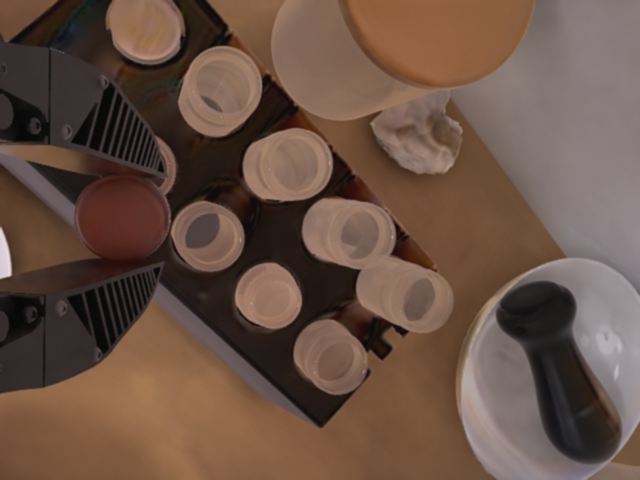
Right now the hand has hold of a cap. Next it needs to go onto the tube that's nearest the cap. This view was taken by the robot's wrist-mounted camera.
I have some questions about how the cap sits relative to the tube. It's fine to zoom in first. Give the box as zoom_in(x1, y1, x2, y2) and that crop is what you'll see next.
zoom_in(50, 80, 300, 330)
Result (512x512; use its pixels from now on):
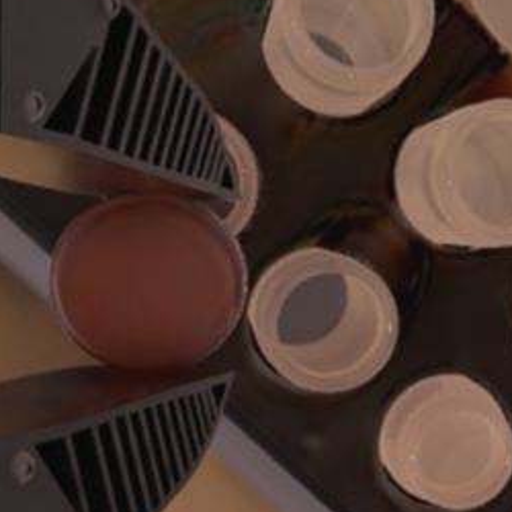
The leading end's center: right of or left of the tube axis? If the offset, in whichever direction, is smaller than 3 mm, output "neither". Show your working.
Leading end at (155, 279), tube at (179, 178)
Gap along the axis ≈ 6.0 mm
Pushed straight on, it lands at (156, 278)
Its miss has a component of 26.5 px left
Scale that way ≈ 5.92 px/mm
Offset = 26.5 / 5.92 = 4.5 mm
Final answer: Left
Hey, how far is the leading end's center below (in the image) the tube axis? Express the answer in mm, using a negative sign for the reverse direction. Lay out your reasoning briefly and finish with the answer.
Leading end at (155, 279), tube at (179, 178)
Gap along the axis ≈ 6.0 mm
Pushed straight on, it lands at (156, 278)
Its miss has a component of 99.7 px down in the image
Scale that way ≈ 5.6 px/mm
Offset = 99.7 / 5.6 = 17.8 mm
Final answer: 17.8
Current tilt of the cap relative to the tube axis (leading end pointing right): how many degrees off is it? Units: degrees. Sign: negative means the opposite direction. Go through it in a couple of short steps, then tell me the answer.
Leading end at (155, 279)
10 mm back along its center line: (151, 281)
If it were straight, that would be at (152, 282)
The difference has a component of 0.7 px left
At about 6.45 px/mm, that's 0.7 / 6.45 = 0.1 mm
Its tail end leans asin(0.1 / 10) = 1° that way, so its leading end points right
Final answer: 1
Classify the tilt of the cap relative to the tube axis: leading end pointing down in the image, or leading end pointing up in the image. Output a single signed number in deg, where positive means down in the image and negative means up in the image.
1
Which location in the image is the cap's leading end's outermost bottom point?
(158, 367)
